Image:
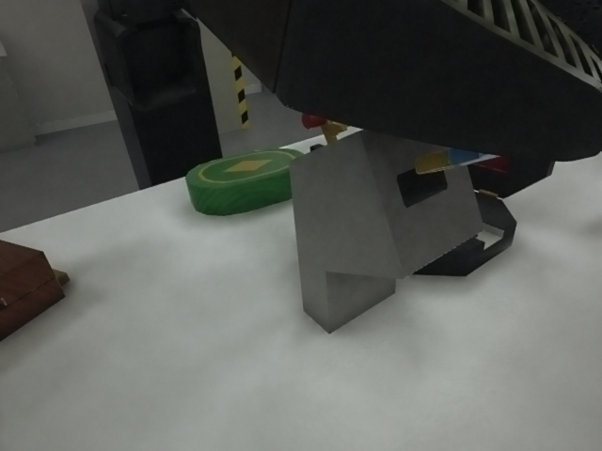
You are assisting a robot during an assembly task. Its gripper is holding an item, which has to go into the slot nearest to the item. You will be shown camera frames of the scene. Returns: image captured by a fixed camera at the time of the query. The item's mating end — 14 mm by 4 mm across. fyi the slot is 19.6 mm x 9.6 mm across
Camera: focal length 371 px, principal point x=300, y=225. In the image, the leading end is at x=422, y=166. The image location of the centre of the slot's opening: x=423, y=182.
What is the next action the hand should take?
Roll the item 10° counterclockwise, as seen from its back end. Shift the item 4.4 mm toward the bottom of the picture and 4.2 mm to the far side. Then push it straight in.
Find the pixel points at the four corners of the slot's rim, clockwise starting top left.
x=395, y=176, x=440, y=158, x=448, y=188, x=405, y=208
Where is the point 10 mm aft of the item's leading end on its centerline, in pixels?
x=453, y=158
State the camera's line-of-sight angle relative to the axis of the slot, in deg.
49
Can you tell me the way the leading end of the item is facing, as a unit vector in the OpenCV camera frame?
[-0.49, 0.07, 0.87]
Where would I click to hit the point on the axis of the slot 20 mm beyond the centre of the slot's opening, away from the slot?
x=487, y=170
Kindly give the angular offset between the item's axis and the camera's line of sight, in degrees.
49
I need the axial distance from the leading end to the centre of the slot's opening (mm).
4.5
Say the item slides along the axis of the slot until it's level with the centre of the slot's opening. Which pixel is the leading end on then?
x=410, y=169
